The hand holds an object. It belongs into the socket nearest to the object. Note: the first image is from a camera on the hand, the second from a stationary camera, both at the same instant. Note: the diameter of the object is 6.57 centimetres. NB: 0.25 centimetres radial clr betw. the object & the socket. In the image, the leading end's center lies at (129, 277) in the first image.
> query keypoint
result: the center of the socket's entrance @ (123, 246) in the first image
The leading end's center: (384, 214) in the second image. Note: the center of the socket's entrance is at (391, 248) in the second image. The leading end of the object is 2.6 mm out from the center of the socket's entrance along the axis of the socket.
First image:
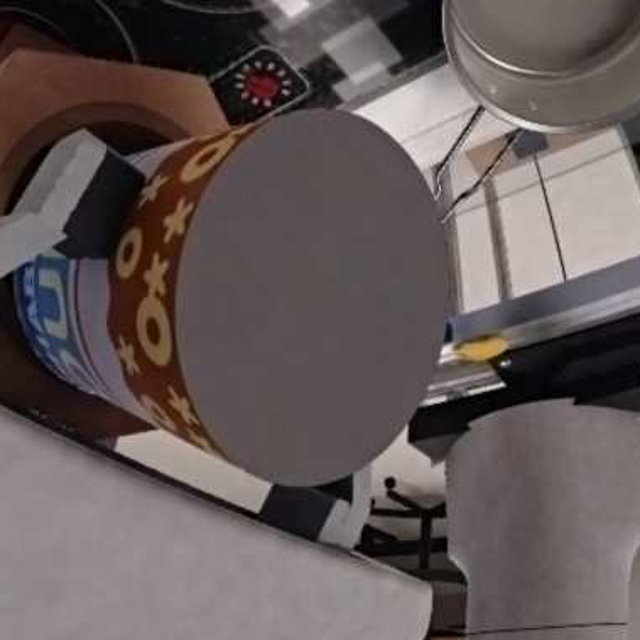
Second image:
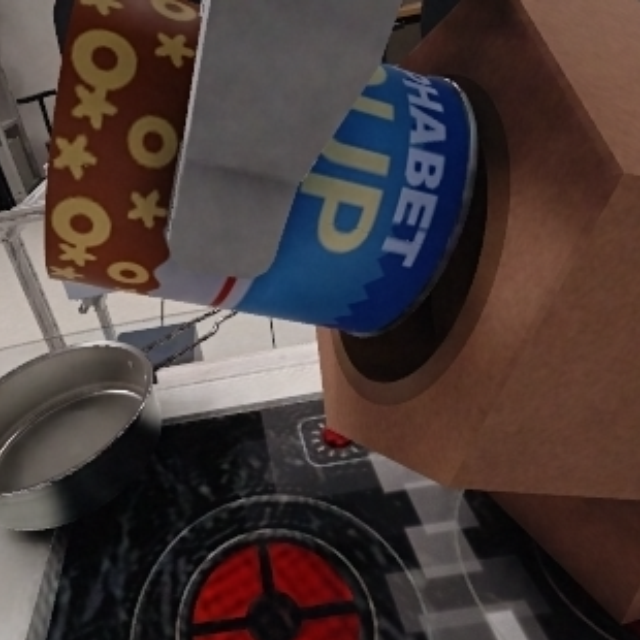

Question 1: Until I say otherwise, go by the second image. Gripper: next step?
Tilt the object's tail end 3.6 deg toward the bottom of the picture and 2.6 deg away from the viewer, pivoting on its leading end. Move the object 8.3 mm toward the bottom of the picture and 2.5 mm toward the viewer. Then push it straight in.
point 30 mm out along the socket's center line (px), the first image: (185, 240)
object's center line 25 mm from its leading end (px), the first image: (175, 283)
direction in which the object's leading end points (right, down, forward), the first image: [-0.50, -0.02, 0.87]
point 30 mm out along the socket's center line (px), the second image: (281, 231)
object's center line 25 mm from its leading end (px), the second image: (296, 193)
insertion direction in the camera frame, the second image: [0.98, 0.11, 0.17]
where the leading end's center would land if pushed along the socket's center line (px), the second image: (394, 215)
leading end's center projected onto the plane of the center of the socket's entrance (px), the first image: (125, 277)

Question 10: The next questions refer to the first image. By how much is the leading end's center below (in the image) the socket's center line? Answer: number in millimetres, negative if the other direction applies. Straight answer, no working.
8.7

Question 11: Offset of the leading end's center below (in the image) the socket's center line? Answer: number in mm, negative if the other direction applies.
8.7
